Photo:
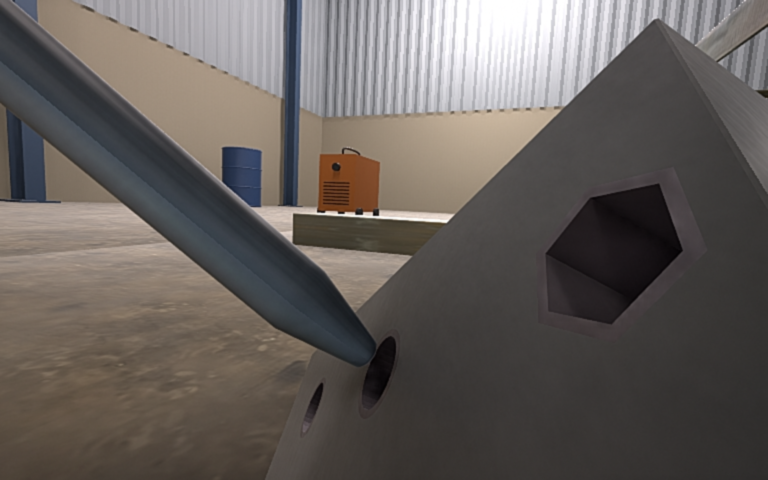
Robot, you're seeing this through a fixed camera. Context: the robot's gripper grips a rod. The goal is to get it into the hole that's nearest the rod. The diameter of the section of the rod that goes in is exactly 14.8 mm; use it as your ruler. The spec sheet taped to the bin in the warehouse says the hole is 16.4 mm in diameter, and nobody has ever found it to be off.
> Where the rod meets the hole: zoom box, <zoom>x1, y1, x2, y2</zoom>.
<zoom>160, 120, 520, 480</zoom>
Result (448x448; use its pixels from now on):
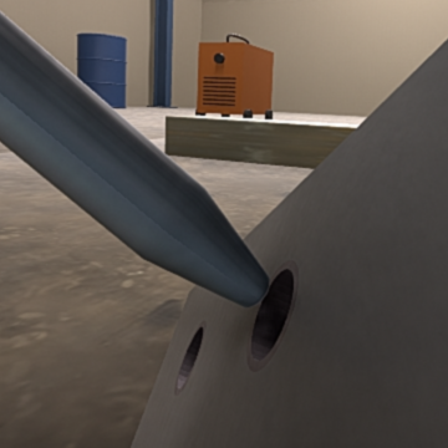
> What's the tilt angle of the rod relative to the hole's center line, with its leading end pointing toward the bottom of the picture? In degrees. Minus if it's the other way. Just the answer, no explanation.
16
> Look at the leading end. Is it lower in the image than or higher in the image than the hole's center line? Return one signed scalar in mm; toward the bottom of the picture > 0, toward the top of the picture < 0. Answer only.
-2.0
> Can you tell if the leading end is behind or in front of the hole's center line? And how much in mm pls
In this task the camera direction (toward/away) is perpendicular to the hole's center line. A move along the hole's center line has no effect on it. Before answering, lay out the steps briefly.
Leading end at (261, 295), hole at (271, 312)
Gap along the axis ≈ 4.4 mm
Pushed straight in, it lands at (284, 304)
Its miss has a component of 8.9 px toward the viewer
Scale that way ≈ 1.86 px/mm
Offset = 8.9 / 1.86 = 4.8 mm
Answer: In front, 4.8 mm
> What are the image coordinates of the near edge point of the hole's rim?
(286, 319)
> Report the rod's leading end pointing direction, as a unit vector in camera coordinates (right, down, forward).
[0.74, 0.67, 0.13]
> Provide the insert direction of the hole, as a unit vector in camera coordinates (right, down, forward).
[0.88, 0.43, 0.19]
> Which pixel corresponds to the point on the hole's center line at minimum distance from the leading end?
(249, 303)
